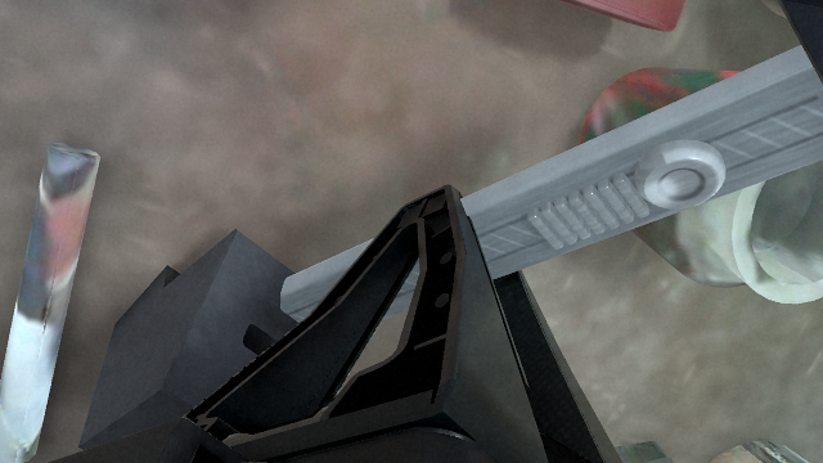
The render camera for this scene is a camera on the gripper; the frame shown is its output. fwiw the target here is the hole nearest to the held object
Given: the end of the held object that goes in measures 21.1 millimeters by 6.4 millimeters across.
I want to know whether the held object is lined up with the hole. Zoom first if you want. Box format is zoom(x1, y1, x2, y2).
zoom(190, 43, 610, 463)
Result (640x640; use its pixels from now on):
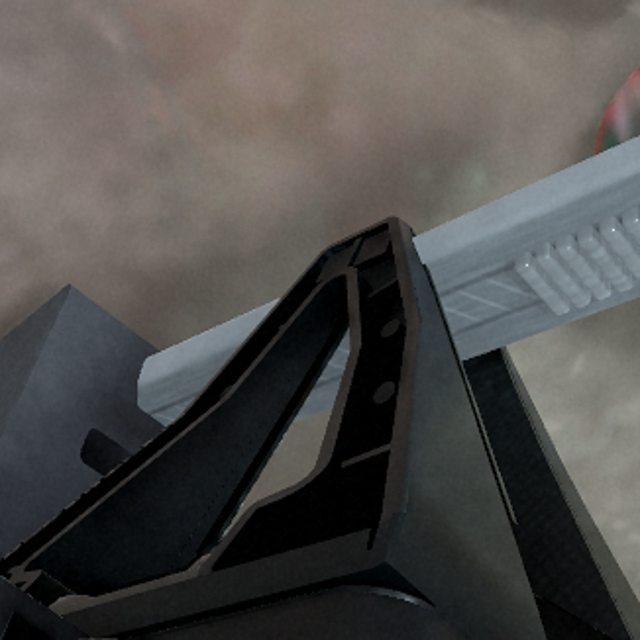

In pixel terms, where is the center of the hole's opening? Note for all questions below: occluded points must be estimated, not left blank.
[136, 476]

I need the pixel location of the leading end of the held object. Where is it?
[165, 412]

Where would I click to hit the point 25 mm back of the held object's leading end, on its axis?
[275, 368]

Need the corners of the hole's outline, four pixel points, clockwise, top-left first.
[90, 424], [189, 493], [180, 527], [77, 459]

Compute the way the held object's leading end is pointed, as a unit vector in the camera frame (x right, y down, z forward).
[-0.77, 0.34, 0.53]

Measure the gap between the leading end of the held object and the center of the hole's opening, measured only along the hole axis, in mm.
9.2

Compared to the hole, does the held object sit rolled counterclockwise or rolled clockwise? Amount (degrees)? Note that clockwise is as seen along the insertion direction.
5.0° counterclockwise

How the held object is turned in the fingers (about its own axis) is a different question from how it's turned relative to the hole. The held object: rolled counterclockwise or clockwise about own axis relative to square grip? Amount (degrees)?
5.0° counterclockwise

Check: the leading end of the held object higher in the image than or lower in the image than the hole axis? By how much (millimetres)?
6.5 mm higher

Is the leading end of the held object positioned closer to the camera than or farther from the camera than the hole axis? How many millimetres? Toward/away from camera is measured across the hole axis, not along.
4.7 mm farther

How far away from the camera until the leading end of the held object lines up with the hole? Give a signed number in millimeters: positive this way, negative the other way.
-4.7
